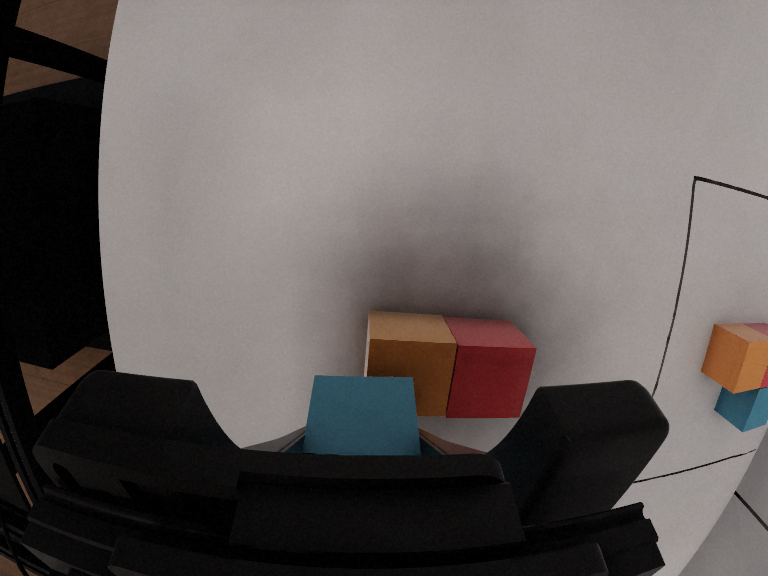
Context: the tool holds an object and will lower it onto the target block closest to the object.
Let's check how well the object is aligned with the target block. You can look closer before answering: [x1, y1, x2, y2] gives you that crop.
[240, 270, 510, 540]
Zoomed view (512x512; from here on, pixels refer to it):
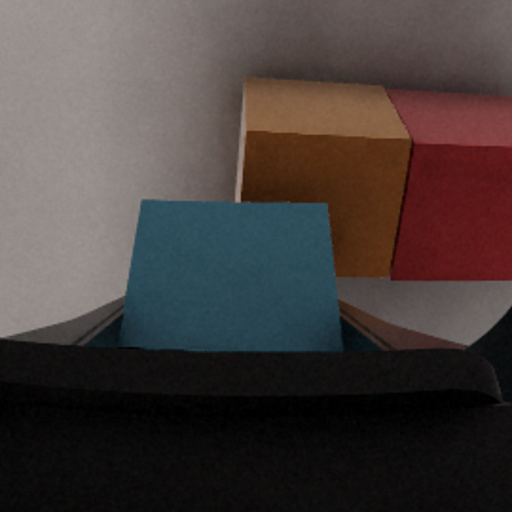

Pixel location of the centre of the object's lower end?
[234, 264]

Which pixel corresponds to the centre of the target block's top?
[321, 209]

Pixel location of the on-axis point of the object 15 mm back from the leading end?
[232, 314]

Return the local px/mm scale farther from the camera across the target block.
3.5

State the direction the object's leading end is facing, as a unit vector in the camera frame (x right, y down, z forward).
[-0.02, -0.49, 0.87]

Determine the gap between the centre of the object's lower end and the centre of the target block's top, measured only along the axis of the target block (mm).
15.3

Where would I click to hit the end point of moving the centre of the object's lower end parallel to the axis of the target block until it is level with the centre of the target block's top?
[234, 231]

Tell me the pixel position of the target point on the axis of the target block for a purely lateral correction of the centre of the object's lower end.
[327, 241]

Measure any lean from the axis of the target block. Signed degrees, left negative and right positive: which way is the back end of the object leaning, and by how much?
-2°

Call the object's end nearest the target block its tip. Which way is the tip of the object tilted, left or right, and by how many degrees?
Right, 2 degrees

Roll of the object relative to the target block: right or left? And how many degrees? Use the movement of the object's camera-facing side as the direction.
4° left

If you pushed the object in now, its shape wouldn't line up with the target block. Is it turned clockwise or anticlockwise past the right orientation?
It's turned anticlockwise past it.

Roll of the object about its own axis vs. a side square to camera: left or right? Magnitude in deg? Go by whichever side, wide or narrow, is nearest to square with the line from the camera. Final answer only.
1° left

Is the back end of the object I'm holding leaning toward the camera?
No.

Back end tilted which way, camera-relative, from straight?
Away from the camera.

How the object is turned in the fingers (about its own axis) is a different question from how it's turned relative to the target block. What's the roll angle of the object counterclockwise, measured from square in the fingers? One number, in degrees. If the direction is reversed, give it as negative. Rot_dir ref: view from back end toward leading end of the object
1

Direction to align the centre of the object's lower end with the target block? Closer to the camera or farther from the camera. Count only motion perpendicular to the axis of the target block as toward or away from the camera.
closer

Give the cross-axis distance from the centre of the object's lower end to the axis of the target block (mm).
22.2
